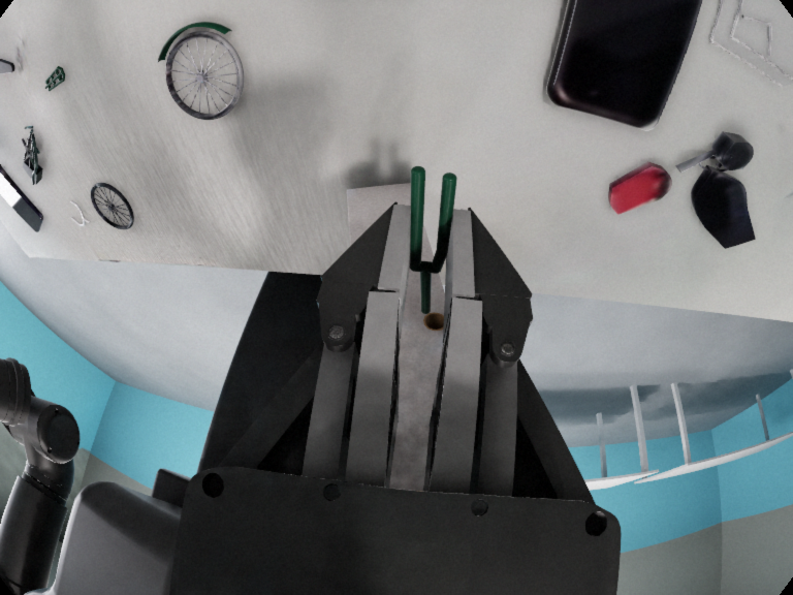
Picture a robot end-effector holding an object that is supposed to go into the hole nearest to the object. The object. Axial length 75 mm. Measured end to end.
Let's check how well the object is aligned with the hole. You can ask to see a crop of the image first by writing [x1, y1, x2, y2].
[380, 260, 490, 370]
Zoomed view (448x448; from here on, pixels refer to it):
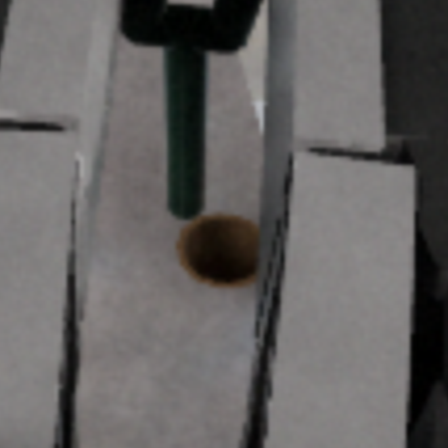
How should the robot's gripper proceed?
Move the object 5.1 mm to the right and 2.4 mm toward the viewer. Then slide it straight in.
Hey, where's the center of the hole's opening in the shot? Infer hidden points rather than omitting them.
(224, 250)
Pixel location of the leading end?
(185, 207)
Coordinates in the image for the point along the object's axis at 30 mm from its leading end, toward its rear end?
(198, 30)
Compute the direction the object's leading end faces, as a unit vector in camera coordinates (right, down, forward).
[0.03, 0.61, 0.80]
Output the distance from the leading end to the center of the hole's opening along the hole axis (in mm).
4.2 mm
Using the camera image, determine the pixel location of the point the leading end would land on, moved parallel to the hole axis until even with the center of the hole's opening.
(183, 228)
